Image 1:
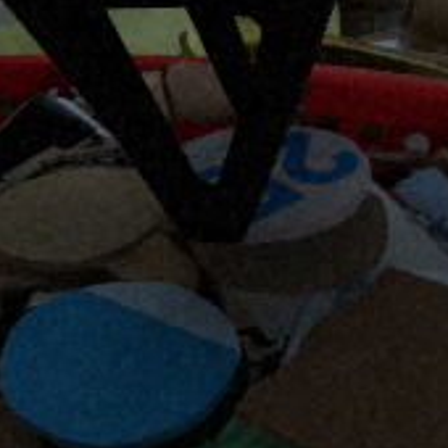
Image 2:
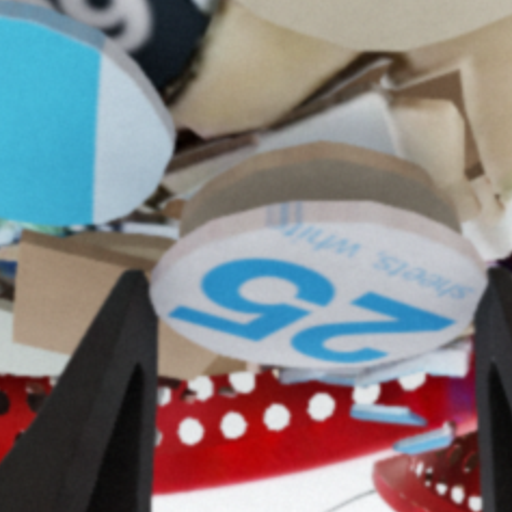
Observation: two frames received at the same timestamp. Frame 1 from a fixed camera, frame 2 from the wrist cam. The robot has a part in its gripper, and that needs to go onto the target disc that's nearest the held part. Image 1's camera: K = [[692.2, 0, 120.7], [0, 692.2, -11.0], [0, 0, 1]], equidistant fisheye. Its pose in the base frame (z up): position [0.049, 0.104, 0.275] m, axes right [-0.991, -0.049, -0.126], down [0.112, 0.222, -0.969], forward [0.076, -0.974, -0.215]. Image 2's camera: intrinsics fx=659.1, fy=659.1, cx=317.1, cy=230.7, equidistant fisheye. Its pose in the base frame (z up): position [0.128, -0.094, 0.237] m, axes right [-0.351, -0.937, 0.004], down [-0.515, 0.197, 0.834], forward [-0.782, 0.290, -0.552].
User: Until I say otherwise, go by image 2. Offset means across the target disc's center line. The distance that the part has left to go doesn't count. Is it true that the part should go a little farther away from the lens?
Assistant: Yes
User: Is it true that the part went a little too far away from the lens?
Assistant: No
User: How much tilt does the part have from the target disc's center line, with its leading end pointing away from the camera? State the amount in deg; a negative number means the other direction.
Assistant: -1
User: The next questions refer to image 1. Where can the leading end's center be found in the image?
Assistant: [262, 182]
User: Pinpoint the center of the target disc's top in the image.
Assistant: [288, 222]
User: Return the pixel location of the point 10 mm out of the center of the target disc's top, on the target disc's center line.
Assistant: [287, 191]
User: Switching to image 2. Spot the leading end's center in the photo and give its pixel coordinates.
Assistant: [318, 292]
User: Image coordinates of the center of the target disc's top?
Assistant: [319, 252]
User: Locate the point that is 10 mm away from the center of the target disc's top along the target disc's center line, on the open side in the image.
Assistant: [320, 297]
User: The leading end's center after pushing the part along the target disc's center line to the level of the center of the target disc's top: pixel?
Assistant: [318, 233]
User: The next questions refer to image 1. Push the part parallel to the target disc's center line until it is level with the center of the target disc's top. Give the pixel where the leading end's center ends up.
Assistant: [264, 221]
